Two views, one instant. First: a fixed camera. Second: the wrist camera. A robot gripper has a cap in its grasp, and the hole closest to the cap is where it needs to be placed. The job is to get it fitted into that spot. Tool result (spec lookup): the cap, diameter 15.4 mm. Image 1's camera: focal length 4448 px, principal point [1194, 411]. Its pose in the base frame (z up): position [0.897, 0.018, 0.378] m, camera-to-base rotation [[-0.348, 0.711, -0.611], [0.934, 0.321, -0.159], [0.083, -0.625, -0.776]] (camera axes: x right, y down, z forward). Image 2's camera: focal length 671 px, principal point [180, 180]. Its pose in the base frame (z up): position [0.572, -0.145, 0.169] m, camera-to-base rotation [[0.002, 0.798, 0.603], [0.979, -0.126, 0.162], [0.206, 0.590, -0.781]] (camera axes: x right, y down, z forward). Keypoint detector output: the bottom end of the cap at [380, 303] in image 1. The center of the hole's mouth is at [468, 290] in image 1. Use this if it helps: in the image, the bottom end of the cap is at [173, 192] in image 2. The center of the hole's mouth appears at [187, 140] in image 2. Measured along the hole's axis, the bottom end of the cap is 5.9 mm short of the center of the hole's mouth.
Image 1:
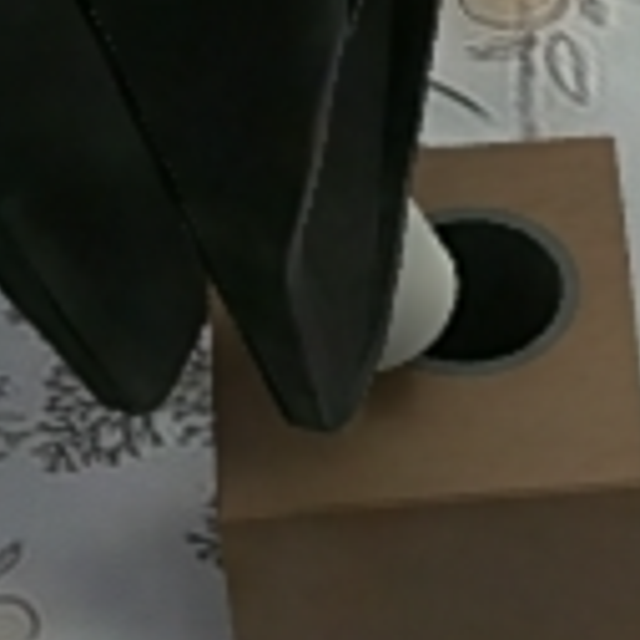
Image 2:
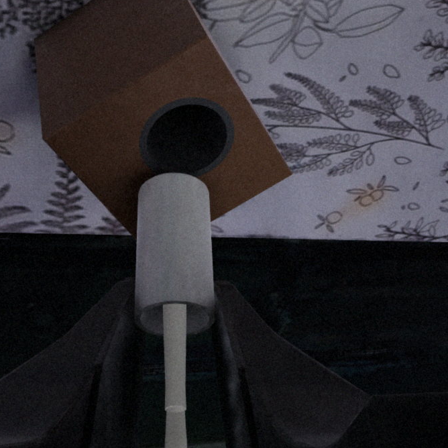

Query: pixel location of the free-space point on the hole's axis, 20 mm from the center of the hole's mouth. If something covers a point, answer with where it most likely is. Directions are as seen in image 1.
[459, 149]
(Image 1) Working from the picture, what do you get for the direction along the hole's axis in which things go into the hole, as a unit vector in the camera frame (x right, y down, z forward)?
[-0.08, 0.63, 0.78]
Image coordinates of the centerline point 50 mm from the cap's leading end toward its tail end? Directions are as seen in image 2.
[175, 424]
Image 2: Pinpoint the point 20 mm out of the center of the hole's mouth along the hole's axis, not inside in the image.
[209, 195]
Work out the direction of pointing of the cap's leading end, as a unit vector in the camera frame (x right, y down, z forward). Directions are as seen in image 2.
[-0.01, -0.79, 0.62]
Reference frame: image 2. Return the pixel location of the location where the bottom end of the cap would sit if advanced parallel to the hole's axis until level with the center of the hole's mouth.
[168, 176]
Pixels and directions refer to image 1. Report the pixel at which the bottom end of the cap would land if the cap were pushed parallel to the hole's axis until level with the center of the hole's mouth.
[383, 344]
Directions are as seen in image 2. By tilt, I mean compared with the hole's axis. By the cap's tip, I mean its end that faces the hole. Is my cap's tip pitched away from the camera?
No.
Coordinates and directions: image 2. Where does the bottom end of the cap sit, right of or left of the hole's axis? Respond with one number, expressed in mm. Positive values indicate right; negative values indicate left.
-6.6
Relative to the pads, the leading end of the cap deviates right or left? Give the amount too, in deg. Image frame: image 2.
0°
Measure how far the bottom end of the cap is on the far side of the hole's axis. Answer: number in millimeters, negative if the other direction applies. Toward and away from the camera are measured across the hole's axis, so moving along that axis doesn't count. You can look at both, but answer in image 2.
7.7
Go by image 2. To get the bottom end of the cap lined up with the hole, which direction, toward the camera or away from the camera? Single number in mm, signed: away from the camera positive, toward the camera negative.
-7.7
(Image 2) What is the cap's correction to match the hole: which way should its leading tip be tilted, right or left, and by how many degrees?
Left, 14 degrees
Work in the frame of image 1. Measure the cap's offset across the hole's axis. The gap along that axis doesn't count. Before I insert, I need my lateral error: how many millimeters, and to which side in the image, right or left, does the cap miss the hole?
8.3 mm, left
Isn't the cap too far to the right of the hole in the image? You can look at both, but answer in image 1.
No
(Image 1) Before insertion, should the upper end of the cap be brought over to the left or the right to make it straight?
right
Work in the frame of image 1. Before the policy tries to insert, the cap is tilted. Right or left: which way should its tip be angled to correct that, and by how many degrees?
Left, 17 degrees
